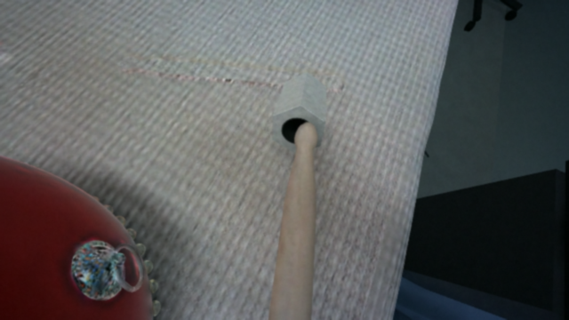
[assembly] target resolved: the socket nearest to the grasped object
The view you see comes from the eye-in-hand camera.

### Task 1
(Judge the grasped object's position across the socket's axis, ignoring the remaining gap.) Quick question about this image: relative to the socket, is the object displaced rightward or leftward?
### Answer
It's displaced rightward.
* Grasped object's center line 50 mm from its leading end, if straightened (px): [299, 189]

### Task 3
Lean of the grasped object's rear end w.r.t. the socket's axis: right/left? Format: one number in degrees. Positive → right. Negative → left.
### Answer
1.6
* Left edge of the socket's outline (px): [282, 129]
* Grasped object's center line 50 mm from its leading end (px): [300, 202]

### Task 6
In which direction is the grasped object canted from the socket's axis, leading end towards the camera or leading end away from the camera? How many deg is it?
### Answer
Towards, 13.9°

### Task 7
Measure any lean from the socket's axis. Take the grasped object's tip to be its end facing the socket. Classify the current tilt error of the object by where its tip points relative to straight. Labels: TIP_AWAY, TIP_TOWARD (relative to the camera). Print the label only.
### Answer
TIP_TOWARD

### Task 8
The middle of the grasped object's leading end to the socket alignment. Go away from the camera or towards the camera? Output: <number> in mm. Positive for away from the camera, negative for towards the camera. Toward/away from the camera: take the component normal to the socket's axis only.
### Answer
6.6

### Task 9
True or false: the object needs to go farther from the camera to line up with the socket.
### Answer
True
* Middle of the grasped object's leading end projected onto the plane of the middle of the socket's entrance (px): [307, 124]
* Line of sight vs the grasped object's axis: 47.3°
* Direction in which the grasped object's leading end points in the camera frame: [0.13, -0.83, 0.53]
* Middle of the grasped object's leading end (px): [307, 124]
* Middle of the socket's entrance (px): [297, 131]
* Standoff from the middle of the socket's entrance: 0.5 mm
